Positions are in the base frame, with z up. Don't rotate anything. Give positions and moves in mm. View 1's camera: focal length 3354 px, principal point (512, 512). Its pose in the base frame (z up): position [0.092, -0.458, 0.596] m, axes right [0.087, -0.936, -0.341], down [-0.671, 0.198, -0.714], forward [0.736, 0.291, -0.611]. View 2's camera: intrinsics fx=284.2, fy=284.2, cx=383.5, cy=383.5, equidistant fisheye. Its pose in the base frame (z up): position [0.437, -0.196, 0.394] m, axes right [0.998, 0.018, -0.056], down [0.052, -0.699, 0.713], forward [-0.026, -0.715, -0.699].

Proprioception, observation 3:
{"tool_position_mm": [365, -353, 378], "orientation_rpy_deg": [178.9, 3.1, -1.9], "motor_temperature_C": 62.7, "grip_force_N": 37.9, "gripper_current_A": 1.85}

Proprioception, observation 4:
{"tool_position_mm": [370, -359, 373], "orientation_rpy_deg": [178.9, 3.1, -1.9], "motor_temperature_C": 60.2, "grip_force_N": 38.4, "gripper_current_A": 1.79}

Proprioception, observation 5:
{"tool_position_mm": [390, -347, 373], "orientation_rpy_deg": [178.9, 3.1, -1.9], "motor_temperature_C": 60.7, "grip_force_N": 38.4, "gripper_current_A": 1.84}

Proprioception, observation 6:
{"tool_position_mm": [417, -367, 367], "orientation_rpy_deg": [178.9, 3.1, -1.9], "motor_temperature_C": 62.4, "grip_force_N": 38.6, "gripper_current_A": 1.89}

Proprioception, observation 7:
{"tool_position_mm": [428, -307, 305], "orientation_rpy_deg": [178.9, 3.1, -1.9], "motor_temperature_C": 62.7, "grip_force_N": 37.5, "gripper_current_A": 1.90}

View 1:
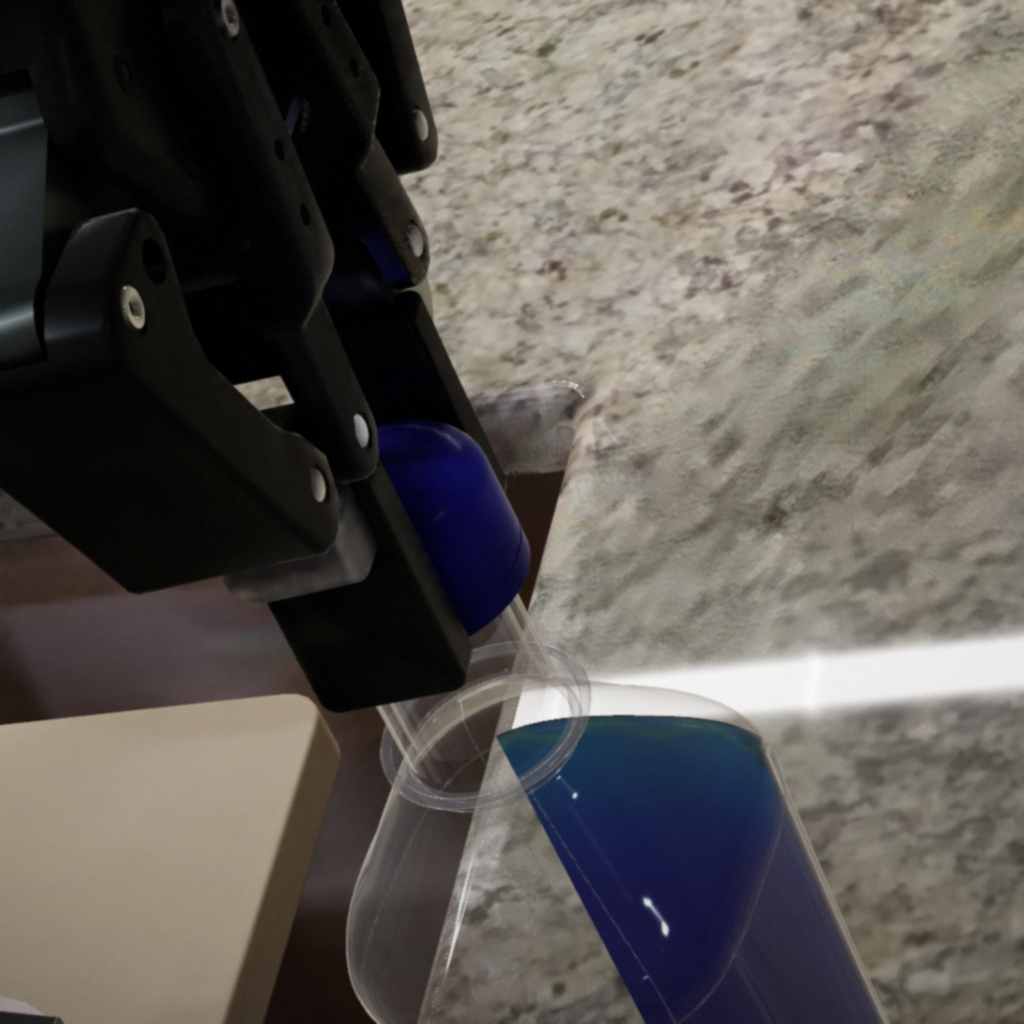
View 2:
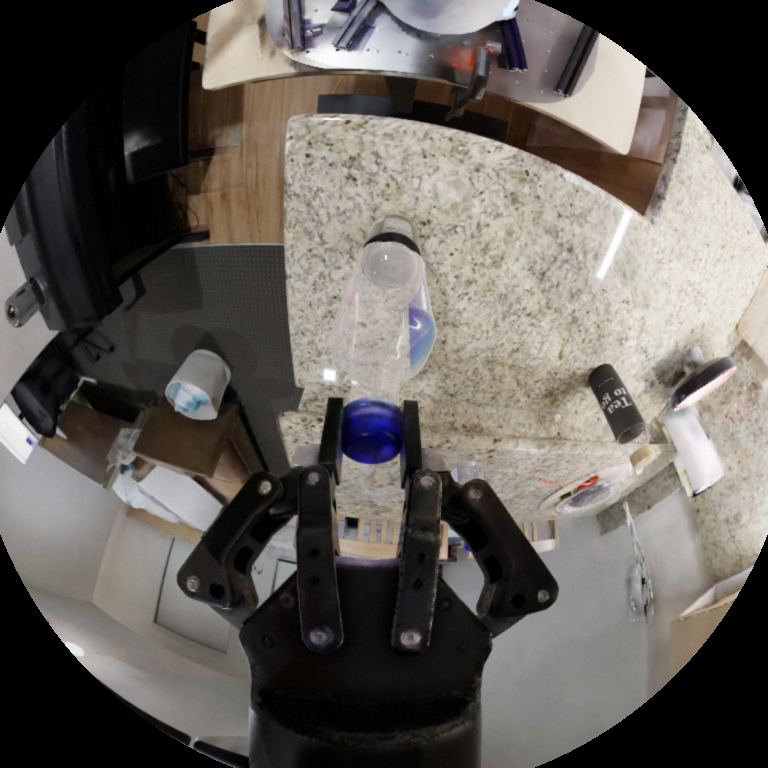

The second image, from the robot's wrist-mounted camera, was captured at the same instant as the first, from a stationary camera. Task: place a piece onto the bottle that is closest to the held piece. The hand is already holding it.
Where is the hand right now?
[428, -307, 305]
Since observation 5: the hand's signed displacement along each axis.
[38, 40, -68]
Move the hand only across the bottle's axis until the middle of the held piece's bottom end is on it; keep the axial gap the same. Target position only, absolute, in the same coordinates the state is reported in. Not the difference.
[429, -305, 305]
